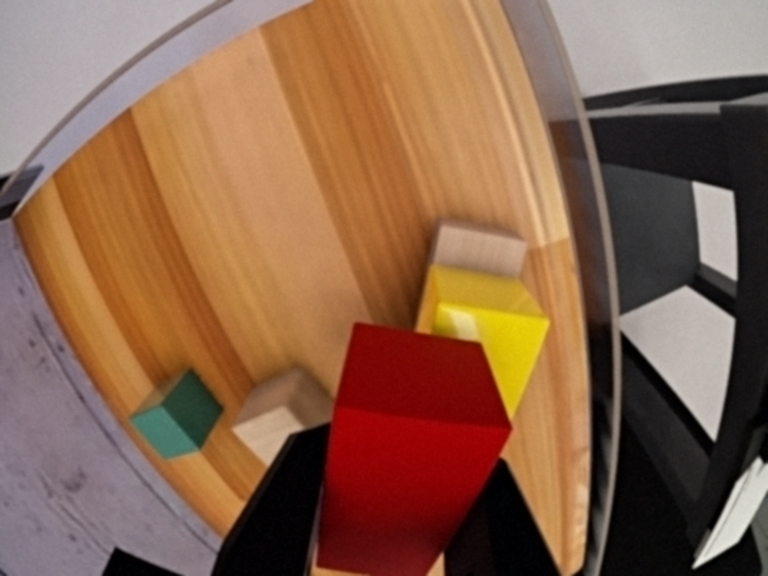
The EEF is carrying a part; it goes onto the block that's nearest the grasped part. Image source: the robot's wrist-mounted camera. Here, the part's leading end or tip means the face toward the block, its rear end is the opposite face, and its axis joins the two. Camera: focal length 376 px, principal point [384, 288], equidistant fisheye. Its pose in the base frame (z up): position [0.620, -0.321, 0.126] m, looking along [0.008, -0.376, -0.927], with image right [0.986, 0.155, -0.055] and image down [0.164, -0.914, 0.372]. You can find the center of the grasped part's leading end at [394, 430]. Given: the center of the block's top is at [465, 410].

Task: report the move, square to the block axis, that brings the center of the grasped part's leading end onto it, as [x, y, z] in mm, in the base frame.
[19.3, 3.4, 0.0]

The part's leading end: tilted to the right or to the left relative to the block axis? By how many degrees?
left, 1°

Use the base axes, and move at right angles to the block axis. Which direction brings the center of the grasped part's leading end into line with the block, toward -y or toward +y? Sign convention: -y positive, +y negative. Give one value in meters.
-0.0034

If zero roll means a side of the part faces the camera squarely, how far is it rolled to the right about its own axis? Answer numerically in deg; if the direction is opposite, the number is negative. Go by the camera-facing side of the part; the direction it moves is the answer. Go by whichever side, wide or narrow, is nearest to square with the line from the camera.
+10

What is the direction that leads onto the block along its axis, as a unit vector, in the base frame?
[0.00, 0.00, -1.00]

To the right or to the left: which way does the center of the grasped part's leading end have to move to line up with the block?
right

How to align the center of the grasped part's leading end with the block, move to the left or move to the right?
right

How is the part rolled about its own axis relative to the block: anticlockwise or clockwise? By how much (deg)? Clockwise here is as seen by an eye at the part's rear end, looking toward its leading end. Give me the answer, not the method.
clockwise, 1°

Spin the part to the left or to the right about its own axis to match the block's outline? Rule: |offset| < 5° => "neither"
neither

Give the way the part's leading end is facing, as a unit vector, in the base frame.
[-0.02, 0.00, -1.00]
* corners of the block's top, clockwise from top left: [437, 302], [553, 320], [483, 482], [393, 474]
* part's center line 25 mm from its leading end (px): [392, 508]
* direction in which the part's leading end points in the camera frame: [0.03, -0.38, 0.93]
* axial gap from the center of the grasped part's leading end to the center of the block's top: 0.0079 m
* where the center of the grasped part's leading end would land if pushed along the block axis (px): [395, 411]
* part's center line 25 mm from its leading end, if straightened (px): [390, 508]
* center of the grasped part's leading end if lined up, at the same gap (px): [469, 429]
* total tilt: 1°
